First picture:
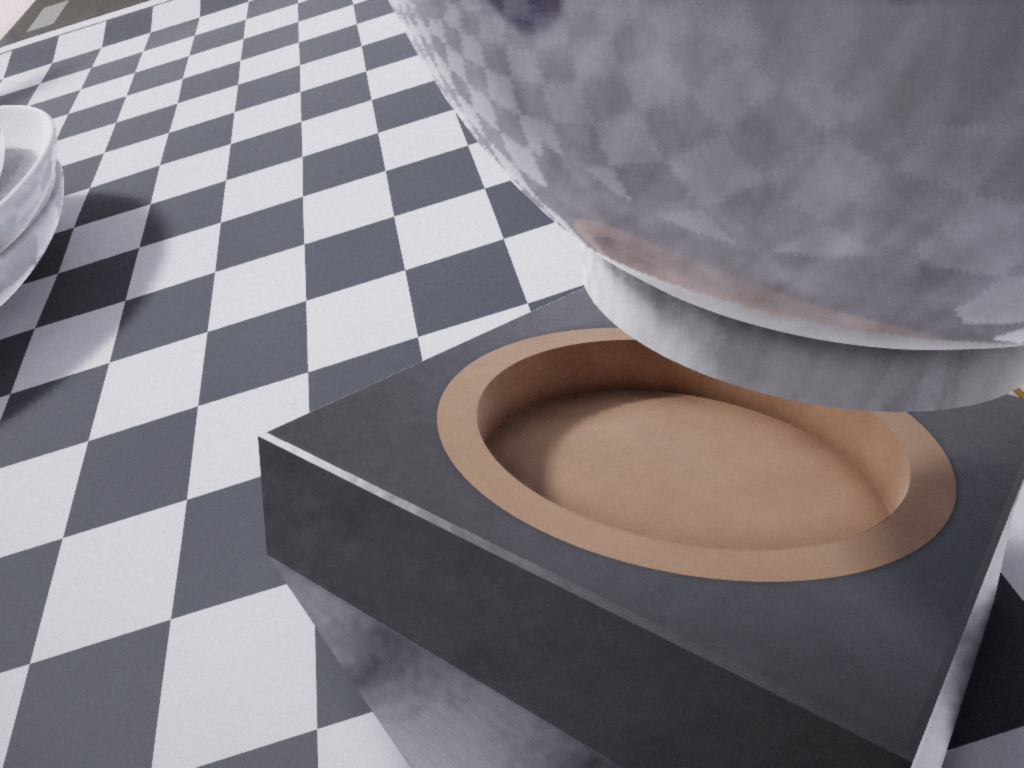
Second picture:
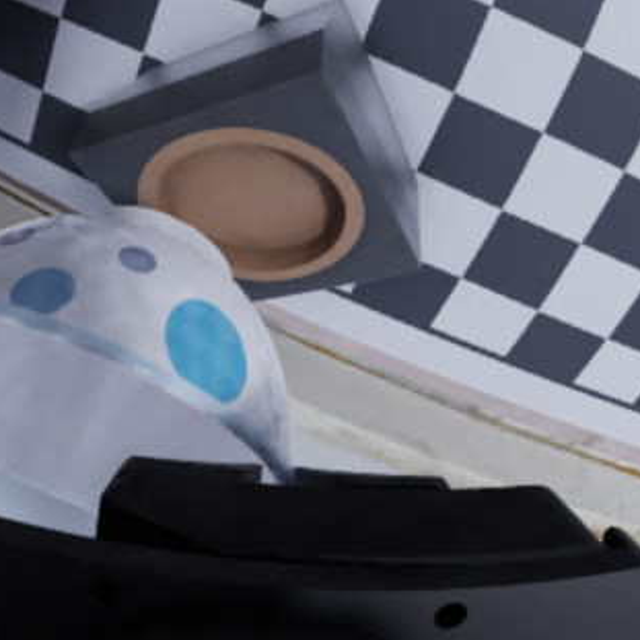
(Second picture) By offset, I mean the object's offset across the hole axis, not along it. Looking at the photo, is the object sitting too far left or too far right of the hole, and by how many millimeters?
Too far left, 26.8 mm

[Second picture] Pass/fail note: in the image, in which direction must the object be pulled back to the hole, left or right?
Right

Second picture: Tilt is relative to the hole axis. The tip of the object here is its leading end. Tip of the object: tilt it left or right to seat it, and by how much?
Left by 6.6°

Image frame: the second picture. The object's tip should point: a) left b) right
a

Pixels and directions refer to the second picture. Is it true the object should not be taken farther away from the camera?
No

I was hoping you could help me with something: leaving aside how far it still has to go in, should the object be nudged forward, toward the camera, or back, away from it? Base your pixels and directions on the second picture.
back

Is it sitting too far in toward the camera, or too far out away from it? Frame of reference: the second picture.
Too far in toward the camera

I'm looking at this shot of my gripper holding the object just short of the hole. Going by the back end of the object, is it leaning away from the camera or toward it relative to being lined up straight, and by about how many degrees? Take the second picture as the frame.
Toward the camera, 2.1°

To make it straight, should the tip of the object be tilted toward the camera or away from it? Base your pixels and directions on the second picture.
The tip should be tilted 2.1° toward the camera.
